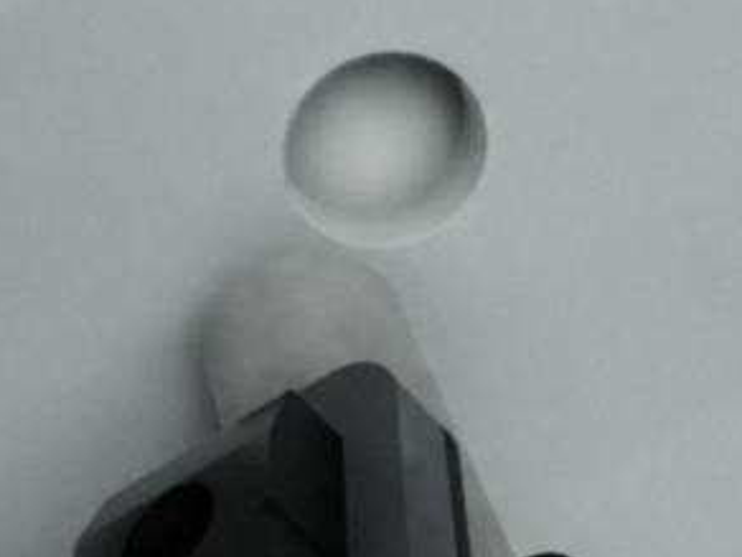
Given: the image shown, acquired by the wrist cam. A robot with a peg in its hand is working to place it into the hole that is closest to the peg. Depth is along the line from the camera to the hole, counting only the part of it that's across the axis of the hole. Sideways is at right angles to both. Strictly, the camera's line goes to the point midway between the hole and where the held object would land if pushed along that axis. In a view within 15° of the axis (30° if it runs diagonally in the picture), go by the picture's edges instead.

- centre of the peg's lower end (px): (304,337)
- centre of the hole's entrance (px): (386,152)
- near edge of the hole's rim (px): (348,62)
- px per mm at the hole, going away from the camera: 11.0
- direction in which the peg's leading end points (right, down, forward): [-0.25, -0.43, 0.87]
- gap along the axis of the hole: 8.9 mm
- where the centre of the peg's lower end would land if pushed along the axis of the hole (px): (287,288)
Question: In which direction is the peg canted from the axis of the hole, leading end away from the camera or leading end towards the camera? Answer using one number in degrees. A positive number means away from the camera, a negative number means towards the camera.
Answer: -6
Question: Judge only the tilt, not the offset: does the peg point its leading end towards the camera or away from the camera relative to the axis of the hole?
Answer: towards
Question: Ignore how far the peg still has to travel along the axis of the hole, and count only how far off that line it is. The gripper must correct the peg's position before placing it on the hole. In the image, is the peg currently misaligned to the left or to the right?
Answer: To the left
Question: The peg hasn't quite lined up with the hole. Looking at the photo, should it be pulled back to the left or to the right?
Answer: It should be pulled back to the right.
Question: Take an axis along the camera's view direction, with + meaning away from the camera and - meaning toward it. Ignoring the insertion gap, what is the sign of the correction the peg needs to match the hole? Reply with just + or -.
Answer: -
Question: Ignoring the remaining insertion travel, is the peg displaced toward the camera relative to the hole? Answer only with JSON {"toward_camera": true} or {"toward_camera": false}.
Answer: {"toward_camera": false}
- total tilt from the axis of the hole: 6°
